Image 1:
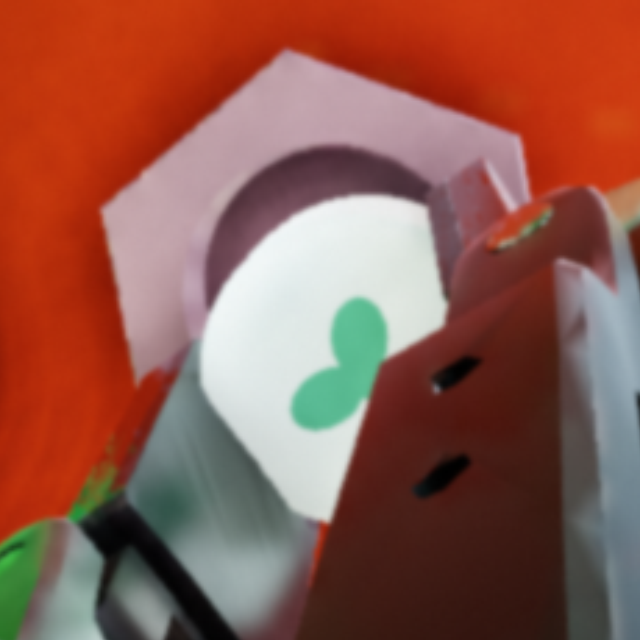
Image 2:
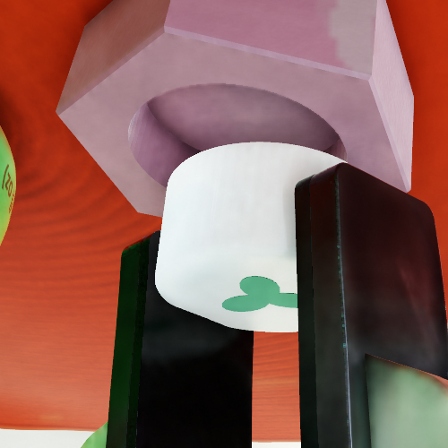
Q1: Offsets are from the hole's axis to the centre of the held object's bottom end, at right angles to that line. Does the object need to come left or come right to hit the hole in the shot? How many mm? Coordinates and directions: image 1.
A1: Left, 5 mm

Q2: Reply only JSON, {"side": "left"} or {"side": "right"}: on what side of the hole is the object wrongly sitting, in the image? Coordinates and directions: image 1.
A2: {"side": "right"}

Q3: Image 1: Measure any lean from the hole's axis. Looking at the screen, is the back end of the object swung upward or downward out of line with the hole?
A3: downward

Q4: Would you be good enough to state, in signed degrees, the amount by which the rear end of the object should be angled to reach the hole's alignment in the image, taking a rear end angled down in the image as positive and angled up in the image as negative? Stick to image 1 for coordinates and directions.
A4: -4.7°

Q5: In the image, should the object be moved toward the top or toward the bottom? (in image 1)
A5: Top

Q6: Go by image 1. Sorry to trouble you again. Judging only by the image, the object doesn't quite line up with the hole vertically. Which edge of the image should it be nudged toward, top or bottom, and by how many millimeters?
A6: Top, 4 mm

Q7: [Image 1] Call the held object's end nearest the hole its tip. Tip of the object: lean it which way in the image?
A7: Right

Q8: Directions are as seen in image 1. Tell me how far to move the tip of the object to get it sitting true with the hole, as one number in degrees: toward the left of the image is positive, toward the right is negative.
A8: -2.4°

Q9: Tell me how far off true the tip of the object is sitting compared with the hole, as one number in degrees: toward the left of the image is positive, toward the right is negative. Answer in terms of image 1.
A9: 2.4°
